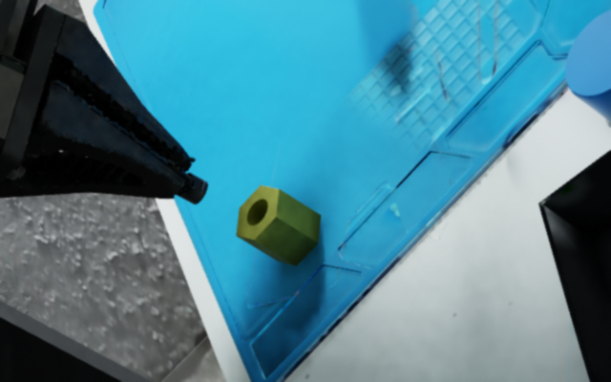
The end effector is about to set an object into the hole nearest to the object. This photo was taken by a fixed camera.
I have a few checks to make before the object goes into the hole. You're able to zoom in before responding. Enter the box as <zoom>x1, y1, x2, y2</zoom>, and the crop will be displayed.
<zoom>150, 140, 290, 280</zoom>
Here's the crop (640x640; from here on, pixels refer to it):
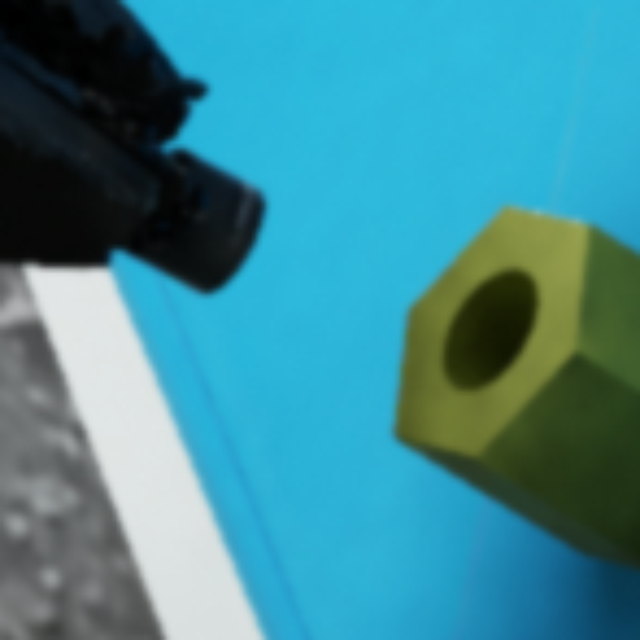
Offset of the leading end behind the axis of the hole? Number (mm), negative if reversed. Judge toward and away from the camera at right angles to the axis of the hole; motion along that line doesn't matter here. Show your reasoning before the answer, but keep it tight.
Leading end at [230, 241], hole at [490, 330]
Gap along the axis ≈ 27.9 mm
Pushed straight in, it lands at [454, 380]
Its miss has a component of 4.5 px away from the viewer
Scale that way ≈ 6.24 px/mm
Offset = 4.5 / 6.24 = 0.7 mm
Final answer: +0.7
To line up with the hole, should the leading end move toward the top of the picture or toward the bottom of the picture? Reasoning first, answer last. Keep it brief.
Leading end at [230, 241], hole at [490, 330]
Gap along the axis ≈ 27.9 mm
Pushed straight in, it lands at [454, 380]
Its miss has a component of 61.3 px toward the bottom of the picture
Scale that way ≈ 11.21 px/mm
Offset = 61.3 / 11.21 = 5.5 mm
Final answer: up
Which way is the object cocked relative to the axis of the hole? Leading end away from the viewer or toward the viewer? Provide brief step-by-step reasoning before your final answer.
Leading end at [230, 241]
10 mm back along its center line: [137, 191]
If it were straight, that would be at [148, 190]
The difference has a component of 10.6 px away from the viewer
At about 6.05 px/mm, that's 10.6 / 6.05 = 1.8 mm
Its rear end leans asin(1.8 / 10) = 10° that way, so its leading end points toward the viewer
Final answer: toward
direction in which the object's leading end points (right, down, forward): [0.80, 0.44, 0.42]
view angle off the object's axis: 68 degrees
